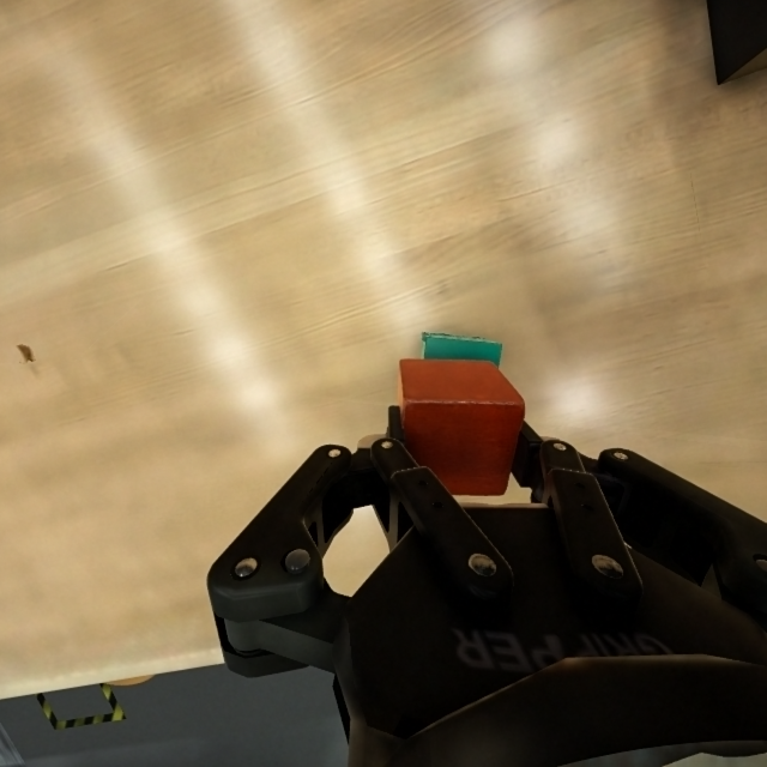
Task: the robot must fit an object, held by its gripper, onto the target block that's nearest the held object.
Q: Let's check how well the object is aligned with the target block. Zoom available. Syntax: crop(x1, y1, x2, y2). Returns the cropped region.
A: crop(350, 300, 540, 490)
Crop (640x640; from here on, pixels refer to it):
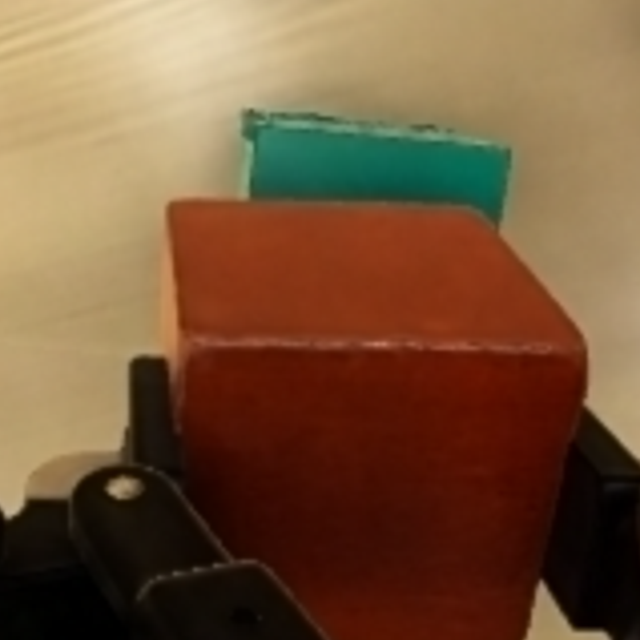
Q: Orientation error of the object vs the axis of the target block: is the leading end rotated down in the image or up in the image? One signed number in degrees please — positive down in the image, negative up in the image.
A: -14.4
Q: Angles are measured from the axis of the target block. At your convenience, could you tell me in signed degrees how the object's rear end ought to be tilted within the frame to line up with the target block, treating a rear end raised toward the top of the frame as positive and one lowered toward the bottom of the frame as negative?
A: +14.4°
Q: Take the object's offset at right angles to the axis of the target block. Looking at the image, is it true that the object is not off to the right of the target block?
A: Yes
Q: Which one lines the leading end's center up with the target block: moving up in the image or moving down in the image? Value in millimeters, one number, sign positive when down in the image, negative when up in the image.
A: -11.9
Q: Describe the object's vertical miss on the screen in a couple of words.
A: Too far down
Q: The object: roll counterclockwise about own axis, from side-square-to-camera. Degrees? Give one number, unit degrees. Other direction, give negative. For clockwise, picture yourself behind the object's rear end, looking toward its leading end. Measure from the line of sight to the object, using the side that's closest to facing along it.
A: -22.0
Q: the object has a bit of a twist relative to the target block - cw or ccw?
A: ccw
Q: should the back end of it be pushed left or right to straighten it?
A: left
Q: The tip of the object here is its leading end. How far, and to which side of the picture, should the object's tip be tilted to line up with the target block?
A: 4.2° to the right
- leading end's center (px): x=305, y=335
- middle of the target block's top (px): x=362, y=260
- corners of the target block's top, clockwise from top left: x=248, y=120, x=515, y=146, x=474, y=396, x=219, y=368
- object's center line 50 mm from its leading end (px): x=366, y=515
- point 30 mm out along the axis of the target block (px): x=392, y=292
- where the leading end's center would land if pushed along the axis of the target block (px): x=301, y=325
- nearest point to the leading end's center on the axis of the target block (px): x=369, y=268
